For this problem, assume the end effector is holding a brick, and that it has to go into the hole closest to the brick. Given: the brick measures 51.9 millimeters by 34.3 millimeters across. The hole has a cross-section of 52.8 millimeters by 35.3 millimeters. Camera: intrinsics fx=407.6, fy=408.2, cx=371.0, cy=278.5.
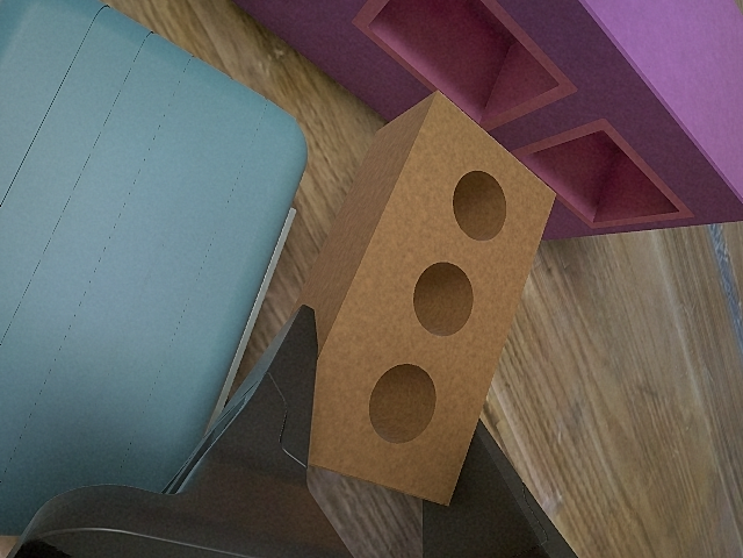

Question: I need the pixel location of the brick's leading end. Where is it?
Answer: (464, 161)
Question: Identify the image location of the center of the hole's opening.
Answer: (460, 54)
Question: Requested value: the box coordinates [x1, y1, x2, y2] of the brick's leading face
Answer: [376, 88, 558, 210]
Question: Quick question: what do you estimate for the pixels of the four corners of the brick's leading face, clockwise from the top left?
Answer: (376, 131), (439, 88), (558, 193), (481, 210)
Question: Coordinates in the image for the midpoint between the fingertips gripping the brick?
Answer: (370, 354)
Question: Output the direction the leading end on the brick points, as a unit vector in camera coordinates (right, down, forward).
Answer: [0.39, -0.90, 0.21]
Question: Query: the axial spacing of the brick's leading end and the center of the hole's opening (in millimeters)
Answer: 26.3 mm
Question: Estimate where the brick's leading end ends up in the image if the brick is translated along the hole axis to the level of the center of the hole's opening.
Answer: (490, 96)
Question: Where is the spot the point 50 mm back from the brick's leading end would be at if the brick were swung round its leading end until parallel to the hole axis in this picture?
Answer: (408, 300)
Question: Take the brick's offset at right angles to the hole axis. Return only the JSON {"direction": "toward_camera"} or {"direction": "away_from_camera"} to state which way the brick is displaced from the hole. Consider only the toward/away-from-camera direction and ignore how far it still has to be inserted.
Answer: {"direction": "away_from_camera"}
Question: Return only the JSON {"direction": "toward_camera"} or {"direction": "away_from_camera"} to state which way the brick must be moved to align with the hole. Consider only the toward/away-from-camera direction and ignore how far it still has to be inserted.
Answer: {"direction": "toward_camera"}
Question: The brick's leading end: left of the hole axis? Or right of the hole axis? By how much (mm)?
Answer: Right, 14.3 mm
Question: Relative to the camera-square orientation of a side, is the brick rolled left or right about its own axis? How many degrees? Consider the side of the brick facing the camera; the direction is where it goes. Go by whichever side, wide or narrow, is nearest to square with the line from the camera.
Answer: Right, 31.2°
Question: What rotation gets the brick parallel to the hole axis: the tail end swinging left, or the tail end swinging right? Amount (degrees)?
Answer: Right, 0.3°
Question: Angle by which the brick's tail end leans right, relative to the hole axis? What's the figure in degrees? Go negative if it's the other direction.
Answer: -0.3
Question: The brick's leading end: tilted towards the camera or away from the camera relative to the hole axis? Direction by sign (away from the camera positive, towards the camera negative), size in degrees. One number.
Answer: 0.5
